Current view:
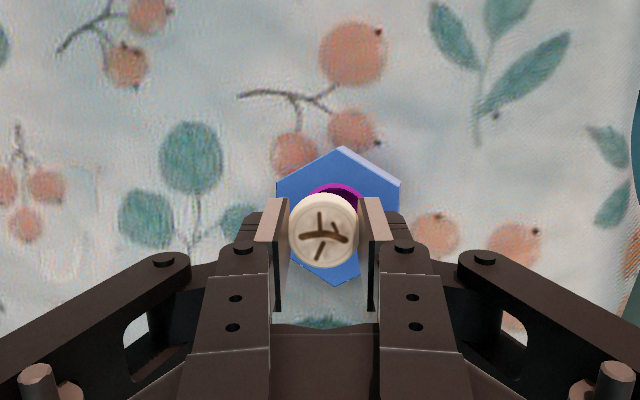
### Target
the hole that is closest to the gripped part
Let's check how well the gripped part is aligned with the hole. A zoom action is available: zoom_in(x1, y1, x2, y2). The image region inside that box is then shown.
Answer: zoom_in(230, 130, 380, 280)
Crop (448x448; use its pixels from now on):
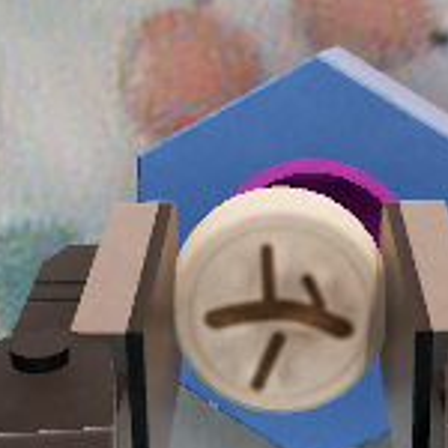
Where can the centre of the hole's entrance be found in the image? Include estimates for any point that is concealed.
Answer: [314, 267]
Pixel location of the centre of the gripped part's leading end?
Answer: [280, 286]
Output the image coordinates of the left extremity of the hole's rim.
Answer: [221, 263]
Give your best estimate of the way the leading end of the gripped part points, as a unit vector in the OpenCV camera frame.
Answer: [0.01, -0.25, 0.97]
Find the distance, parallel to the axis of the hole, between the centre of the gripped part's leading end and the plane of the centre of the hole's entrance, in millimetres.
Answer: 26.8 mm
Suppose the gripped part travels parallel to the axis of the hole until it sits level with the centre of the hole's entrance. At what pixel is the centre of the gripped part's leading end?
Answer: [319, 242]
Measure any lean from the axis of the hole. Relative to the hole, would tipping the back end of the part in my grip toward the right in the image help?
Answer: No
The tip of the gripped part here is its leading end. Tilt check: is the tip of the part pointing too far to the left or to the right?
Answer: left
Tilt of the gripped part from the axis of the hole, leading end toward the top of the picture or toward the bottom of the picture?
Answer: Up
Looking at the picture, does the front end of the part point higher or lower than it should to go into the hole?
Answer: higher
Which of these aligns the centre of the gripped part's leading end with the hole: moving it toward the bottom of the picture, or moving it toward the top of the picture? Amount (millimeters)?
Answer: Down, 3.5 mm
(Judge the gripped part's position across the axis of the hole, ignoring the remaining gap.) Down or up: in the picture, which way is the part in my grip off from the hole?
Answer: up
